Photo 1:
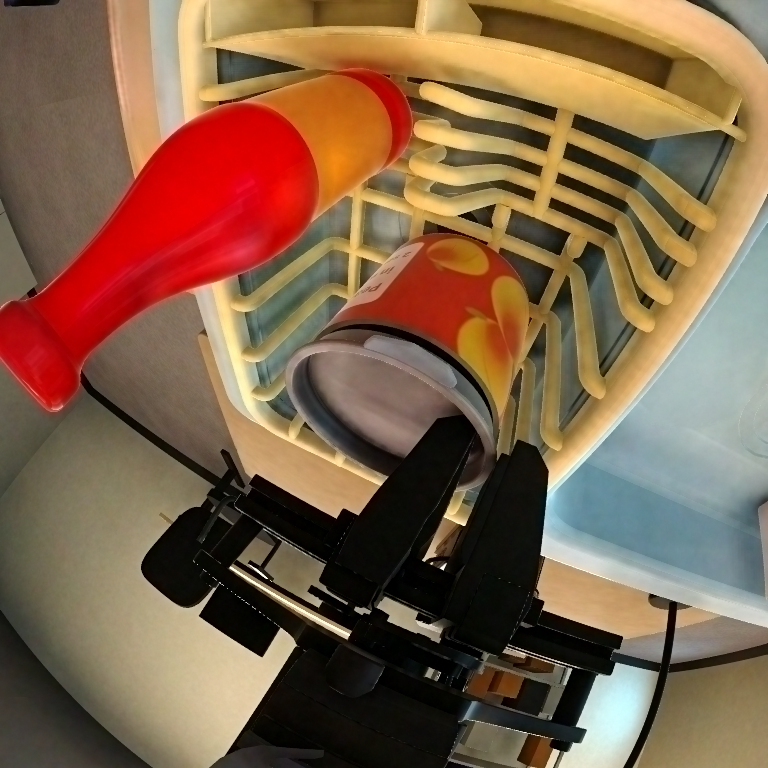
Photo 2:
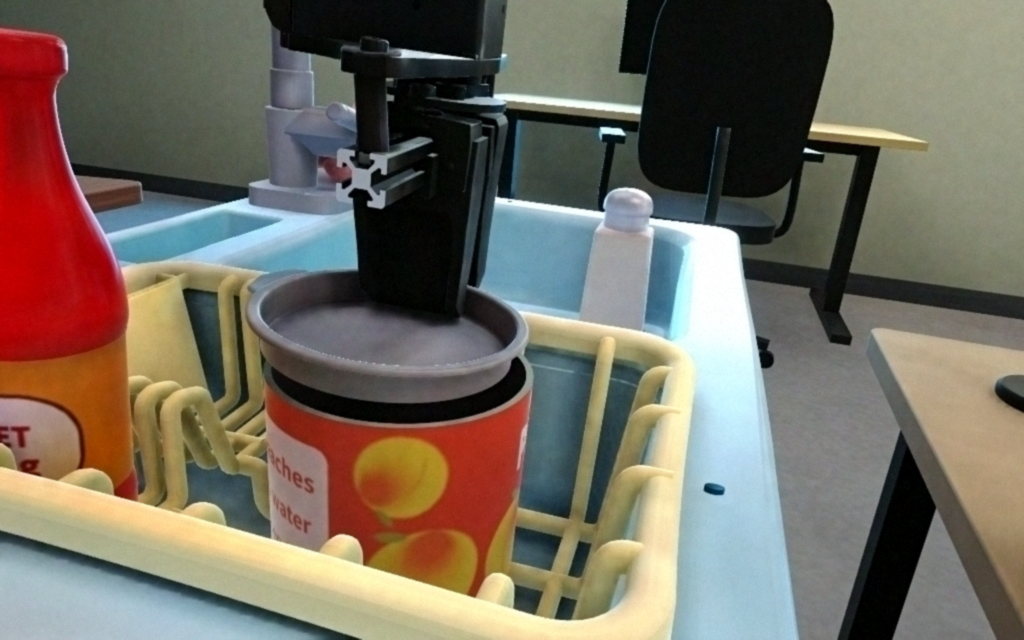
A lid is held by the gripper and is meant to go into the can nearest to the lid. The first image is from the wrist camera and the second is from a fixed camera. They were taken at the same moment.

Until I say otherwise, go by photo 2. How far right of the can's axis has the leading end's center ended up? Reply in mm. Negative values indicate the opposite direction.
-3.1
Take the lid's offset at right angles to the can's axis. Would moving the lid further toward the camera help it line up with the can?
Yes
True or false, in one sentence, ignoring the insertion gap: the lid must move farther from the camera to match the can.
False, it must not move farther from the camera.
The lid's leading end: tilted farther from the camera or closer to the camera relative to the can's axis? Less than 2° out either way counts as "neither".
neither
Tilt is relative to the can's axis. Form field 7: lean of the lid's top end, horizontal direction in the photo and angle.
Right, 3°
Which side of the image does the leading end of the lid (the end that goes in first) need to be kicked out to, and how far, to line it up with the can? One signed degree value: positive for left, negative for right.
-3°
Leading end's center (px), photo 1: x=395, y=407
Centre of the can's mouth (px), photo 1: x=397, y=403
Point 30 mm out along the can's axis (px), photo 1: x=351, y=483
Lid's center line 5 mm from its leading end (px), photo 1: x=387, y=420
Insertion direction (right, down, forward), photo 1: [0.43, -0.68, 0.60]
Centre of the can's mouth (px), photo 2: x=402, y=365
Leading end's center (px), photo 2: x=389, y=345
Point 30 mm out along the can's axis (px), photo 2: x=406, y=243
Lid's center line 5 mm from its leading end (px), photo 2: x=391, y=325
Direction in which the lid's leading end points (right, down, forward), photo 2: [-0.15, 0.93, 0.34]
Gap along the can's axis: 4.2 mm
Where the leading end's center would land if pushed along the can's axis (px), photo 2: x=389, y=361
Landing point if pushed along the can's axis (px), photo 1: x=401, y=397
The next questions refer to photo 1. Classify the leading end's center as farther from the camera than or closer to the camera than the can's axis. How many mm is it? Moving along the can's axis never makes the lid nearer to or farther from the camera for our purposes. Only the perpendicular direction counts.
Closer, 3.8 mm
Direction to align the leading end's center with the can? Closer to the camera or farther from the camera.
Farther
